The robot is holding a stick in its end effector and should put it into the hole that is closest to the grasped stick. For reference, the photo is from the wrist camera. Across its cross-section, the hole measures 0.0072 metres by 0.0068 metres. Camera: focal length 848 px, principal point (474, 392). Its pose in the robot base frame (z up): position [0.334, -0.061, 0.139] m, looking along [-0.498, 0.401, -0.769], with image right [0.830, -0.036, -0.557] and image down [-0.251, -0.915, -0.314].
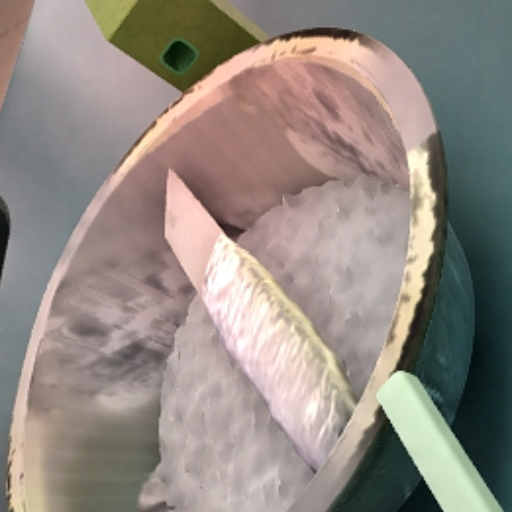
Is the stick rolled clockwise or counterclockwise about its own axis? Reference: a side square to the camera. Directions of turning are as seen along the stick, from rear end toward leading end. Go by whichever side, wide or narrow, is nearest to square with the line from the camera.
Counterclockwise
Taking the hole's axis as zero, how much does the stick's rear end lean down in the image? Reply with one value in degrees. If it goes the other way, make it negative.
0
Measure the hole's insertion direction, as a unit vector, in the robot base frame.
[-0.54, 0.84, 0.00]
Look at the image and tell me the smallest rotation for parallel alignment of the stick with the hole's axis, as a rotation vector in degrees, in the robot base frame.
[0, 0, 0]
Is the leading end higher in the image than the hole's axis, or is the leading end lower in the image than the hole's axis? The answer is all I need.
Higher
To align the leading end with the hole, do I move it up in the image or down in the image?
Down
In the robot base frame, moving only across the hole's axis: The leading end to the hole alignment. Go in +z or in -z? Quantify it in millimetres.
-z, 6 mm
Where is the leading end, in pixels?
(396, 386)
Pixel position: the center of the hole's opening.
(179, 56)
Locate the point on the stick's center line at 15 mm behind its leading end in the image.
(439, 450)
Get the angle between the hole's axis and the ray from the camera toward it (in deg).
25°
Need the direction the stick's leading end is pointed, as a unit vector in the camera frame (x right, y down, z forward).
[-0.48, -0.64, 0.61]
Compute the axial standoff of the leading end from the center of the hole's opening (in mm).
143 mm
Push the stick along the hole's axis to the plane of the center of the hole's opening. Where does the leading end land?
(165, 36)
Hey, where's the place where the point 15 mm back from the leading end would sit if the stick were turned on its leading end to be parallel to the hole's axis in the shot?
(438, 450)
